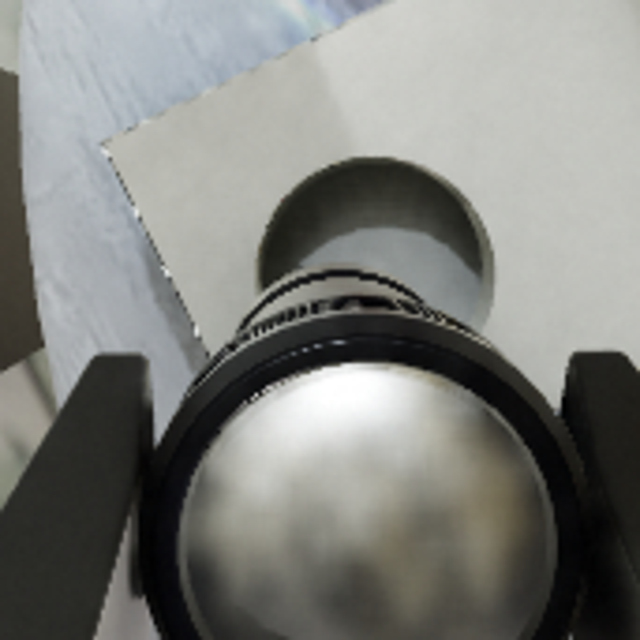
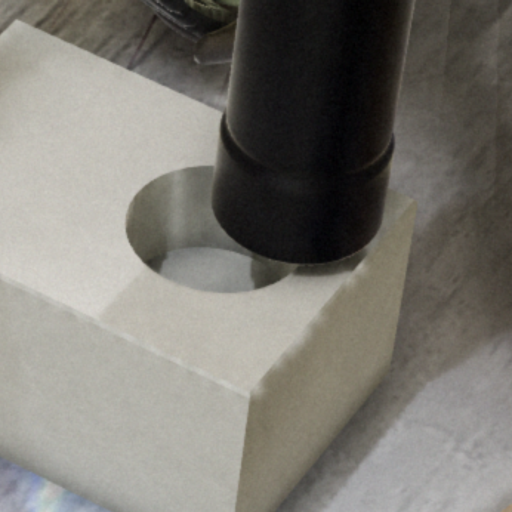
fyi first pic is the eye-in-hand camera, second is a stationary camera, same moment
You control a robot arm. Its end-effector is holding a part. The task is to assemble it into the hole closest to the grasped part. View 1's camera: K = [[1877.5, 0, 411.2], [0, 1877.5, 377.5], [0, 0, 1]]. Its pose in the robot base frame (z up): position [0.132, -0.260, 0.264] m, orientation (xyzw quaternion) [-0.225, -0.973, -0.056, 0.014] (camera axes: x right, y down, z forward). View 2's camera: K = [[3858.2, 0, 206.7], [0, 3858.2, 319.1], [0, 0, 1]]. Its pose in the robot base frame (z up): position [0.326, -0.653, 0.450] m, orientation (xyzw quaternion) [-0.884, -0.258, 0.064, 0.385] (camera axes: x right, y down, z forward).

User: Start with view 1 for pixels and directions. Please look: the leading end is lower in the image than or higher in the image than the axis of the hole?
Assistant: Lower
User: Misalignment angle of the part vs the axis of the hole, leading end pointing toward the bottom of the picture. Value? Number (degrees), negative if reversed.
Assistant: -1
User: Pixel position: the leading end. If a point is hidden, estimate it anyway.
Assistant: (340, 375)
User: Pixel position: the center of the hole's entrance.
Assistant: (375, 277)
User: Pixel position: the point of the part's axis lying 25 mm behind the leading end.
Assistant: (344, 401)
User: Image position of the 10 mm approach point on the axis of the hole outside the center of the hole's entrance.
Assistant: (378, 281)
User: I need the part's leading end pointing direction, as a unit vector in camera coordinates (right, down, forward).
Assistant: [-0.06, -0.11, 0.99]
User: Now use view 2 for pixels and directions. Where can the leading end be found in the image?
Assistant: (296, 207)
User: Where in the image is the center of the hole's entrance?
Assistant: (217, 228)
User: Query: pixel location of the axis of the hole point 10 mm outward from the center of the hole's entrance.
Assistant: (223, 181)
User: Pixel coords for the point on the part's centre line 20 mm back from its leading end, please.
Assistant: (310, 112)
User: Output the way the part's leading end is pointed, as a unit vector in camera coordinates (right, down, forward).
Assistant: [-0.09, 0.72, 0.69]
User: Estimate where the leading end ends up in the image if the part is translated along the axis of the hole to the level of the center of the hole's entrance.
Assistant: (294, 221)
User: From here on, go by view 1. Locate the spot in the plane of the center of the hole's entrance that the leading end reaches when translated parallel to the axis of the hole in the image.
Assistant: (339, 373)
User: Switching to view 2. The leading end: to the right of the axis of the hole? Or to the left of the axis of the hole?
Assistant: Right
